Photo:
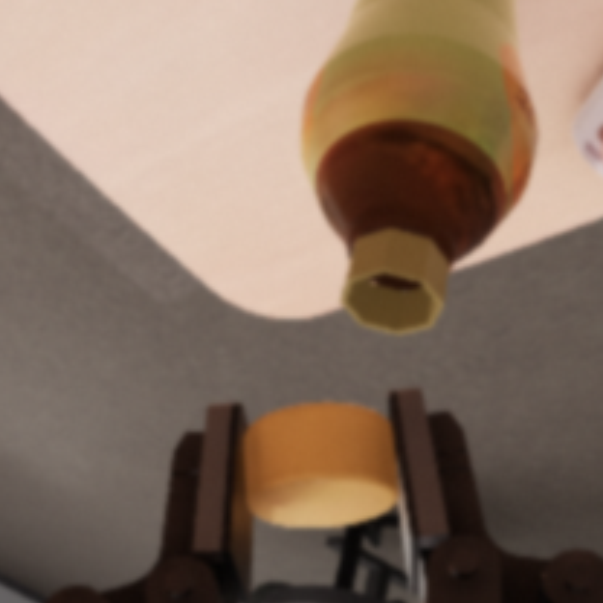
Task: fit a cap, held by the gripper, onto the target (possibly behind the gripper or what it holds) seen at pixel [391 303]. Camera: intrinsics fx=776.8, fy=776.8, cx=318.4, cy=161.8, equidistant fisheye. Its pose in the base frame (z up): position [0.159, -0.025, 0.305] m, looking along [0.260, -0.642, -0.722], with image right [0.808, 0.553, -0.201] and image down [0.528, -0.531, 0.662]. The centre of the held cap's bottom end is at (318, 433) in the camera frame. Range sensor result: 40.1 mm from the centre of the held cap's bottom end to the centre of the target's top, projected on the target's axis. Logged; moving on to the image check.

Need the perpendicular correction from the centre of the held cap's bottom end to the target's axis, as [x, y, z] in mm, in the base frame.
[10.4, 2.1, 0.0]
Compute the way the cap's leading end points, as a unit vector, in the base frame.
[-0.24, -0.11, -0.96]
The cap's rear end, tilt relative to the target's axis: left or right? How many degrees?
right, 15.3 deg
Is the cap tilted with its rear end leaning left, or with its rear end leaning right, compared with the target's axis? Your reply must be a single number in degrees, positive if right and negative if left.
15.3
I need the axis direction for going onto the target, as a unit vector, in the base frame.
[0.00, 0.00, -1.00]
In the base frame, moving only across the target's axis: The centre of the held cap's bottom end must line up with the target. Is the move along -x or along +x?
+x
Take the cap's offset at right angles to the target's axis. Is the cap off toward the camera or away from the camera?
toward the camera
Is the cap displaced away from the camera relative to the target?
No
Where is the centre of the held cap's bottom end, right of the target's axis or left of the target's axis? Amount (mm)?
left, 10.0 mm
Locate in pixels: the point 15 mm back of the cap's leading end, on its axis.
(322, 500)
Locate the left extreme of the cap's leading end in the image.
(243, 435)
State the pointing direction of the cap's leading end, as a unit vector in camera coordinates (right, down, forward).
[-0.06, -0.70, 0.71]
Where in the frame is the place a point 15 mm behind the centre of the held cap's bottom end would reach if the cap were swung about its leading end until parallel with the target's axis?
(302, 498)
